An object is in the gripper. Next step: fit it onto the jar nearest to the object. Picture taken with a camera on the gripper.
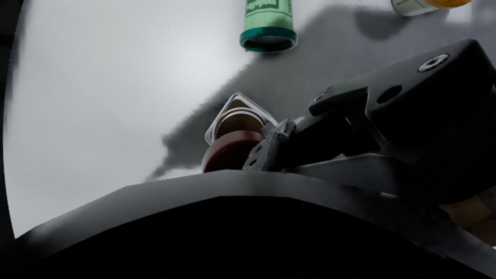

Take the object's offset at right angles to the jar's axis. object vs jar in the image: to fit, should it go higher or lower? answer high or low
high
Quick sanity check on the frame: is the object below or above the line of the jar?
Below
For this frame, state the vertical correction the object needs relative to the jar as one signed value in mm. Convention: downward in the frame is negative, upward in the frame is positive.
+12 mm
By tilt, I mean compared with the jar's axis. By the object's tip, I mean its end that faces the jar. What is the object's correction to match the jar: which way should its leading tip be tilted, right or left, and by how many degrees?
Right, 10 degrees
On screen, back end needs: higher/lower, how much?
Higher, 10°
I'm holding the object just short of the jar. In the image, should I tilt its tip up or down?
Down
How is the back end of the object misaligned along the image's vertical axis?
Tilted down
